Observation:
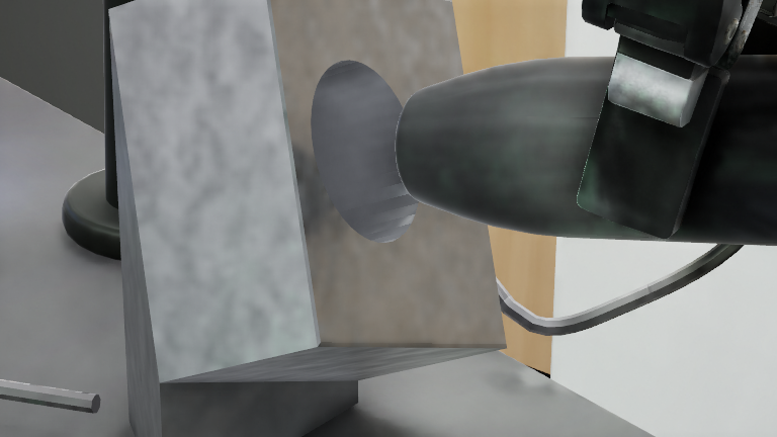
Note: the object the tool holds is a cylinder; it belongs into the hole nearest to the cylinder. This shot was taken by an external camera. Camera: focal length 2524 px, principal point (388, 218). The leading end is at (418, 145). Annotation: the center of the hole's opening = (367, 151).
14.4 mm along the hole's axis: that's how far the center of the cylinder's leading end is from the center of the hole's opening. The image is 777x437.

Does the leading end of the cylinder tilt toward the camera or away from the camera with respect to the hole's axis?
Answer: Toward

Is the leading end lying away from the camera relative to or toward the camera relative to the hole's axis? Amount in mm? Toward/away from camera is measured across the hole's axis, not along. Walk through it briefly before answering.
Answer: Leading end at (418, 145), hole at (367, 151)
Gap along the axis ≈ 14.4 mm
Pushed straight in, it lands at (366, 159)
Its miss has a component of 3.0 px toward the camera
Scale that way ≈ 2.41 px/mm
Offset = 3.0 / 2.41 = 1.2 mm
Answer: Toward, 1.2 mm
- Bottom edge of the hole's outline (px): (392, 241)
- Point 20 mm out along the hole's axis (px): (440, 130)
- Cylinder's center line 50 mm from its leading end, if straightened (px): (612, 92)
